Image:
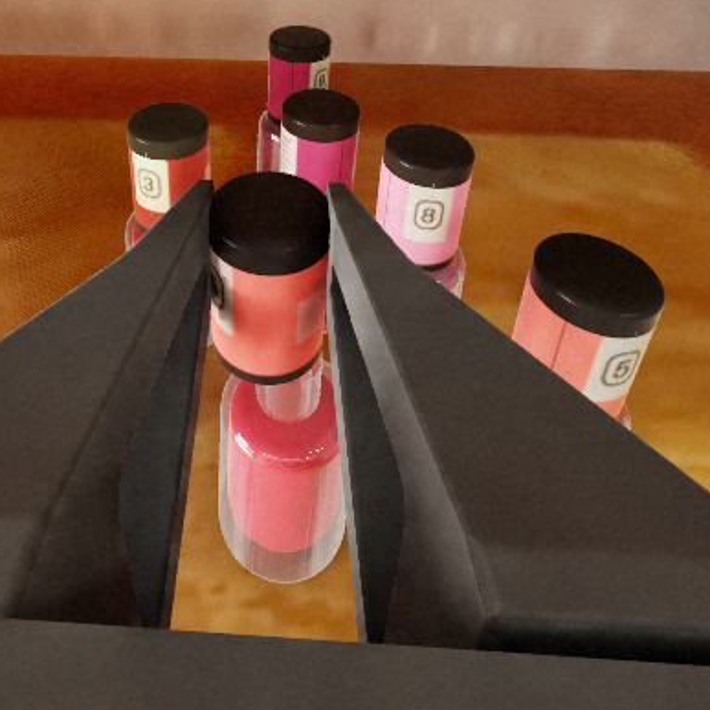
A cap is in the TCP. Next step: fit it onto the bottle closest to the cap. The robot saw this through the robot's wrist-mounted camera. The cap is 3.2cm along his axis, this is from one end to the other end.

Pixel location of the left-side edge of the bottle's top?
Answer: (256, 351)
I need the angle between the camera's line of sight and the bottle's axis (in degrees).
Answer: 39.8 degrees
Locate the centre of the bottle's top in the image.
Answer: (289, 354)
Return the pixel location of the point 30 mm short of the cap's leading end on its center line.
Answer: (269, 213)
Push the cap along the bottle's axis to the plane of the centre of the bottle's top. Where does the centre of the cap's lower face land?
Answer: (266, 353)
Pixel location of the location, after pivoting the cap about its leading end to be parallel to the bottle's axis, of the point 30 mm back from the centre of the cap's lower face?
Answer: (270, 212)
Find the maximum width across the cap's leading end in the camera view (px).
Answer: 111 px
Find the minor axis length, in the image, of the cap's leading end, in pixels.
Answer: 92 px
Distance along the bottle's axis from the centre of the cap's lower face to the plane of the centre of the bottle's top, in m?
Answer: 0.0051 m
